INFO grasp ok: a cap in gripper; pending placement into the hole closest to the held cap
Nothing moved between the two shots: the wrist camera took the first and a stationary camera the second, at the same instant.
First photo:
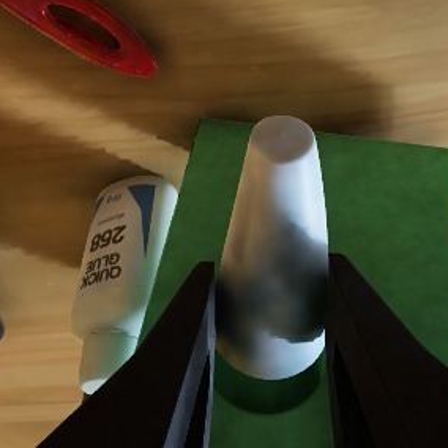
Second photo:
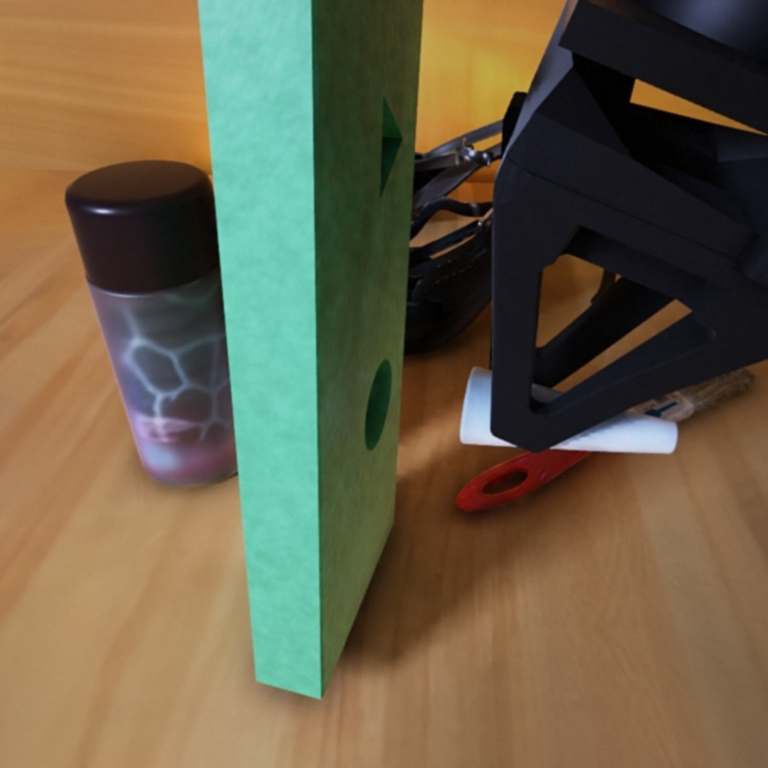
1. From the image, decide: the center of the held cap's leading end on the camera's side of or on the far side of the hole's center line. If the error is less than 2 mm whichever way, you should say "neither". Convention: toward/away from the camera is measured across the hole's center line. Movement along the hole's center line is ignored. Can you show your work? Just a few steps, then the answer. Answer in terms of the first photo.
The first photo: leading end at (268, 322), hole at (263, 349)
The second photo: leading end at (467, 404), hole at (379, 404)
Let g be the gap along the axis, d the offset away from the first photo's camera, and s the offset to the right in the first photo
s ≈ 0.4 mm
In the first photo it looks 4.9 mm out along the axis: 0.38 g + 0.92 d = 4.9
In the second photo it looks 25.0 mm out along the axis: 0.98 g + 0.12 d - 0.19 s = 25.0
Solving: g = 26.3 mm, d = -5.5 mm
Answer: camera's side
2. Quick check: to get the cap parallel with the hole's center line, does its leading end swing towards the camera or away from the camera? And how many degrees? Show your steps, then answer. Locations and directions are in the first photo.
Leading end at (268, 322)
50 mm back along its center line: (280, 165)
If it were straight, that would be at (282, 164)
The difference has a component of 1.1 px towards the camera
At about 5.55 px/mm, that's 1.1 / 5.55 = 0.2 mm
Its back end leans asin(0.2 / 50) = 0° that way
Answer: 0°
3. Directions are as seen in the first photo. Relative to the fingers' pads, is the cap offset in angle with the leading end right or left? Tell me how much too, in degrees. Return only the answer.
left, 1°
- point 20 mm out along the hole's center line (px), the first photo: (267, 310)
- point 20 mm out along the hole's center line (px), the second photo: (443, 416)
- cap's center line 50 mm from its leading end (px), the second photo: (649, 433)
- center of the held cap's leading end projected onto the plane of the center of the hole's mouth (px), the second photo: (379, 389)
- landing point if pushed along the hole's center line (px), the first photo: (263, 375)
